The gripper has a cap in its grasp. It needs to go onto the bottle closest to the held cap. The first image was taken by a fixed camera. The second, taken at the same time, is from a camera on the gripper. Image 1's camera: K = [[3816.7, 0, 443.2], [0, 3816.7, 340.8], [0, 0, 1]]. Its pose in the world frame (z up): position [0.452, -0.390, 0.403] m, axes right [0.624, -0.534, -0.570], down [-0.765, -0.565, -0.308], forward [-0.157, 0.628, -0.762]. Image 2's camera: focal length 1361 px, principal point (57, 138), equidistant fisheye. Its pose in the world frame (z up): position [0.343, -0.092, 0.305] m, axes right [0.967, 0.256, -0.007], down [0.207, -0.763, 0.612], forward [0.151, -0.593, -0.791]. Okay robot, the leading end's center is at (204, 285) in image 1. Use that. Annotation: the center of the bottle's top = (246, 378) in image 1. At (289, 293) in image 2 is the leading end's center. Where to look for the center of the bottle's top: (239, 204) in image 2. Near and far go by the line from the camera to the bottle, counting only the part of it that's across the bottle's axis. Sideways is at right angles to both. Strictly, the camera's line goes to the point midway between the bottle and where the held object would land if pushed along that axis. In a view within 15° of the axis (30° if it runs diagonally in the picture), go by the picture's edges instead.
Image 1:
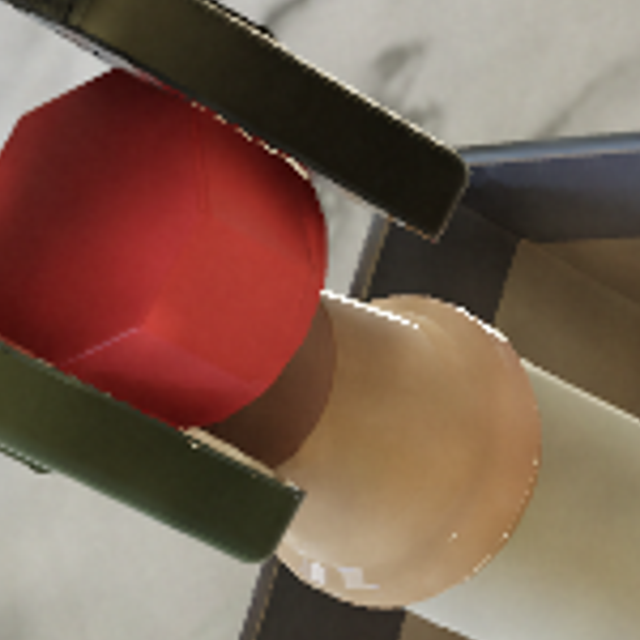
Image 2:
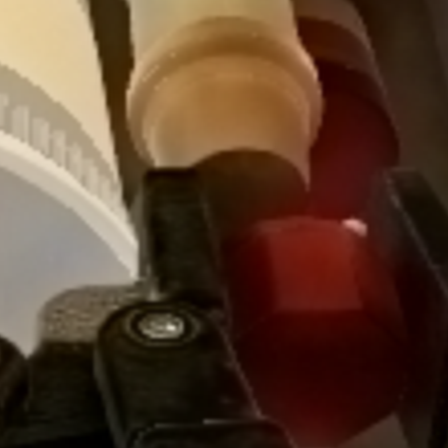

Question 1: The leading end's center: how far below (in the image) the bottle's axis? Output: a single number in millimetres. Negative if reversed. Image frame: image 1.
-5.0
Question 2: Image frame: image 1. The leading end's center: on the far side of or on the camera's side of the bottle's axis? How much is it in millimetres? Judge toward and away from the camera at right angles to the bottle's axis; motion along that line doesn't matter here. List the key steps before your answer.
Image 1: leading end at (204, 285), bottle at (246, 378)
Image 2: leading end at (289, 293), bottle at (239, 204)
Let g be the gap along the axis, d the offset away from image 1's camera, and s the offset downward in image 1
s ≈ -5.0 mm
In image 1 it looks 6.1 mm out along the axis: 0.68 g + 0.73 d + 0.01 s = 6.1
In image 2 it looks 11.3 mm out along the axis: 0.66 g - 0.74 d - 0.13 s = 11.3
Solving: g = 12.5 mm, d = -3.2 mm
Answer: camera's side, 3.2 mm
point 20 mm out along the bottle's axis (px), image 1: (86, 299)
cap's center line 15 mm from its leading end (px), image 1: (78, 218)
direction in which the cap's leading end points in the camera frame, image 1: [0.58, 0.32, 0.75]
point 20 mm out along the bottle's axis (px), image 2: (255, 320)
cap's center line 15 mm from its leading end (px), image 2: (306, 386)
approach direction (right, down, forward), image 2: [0.01, -0.61, 0.79]
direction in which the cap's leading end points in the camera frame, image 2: [0.00, -0.60, 0.80]
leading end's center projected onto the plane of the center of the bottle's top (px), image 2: (277, 223)
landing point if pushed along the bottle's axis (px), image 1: (302, 336)
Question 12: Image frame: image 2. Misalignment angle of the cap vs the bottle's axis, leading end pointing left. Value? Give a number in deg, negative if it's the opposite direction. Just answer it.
1
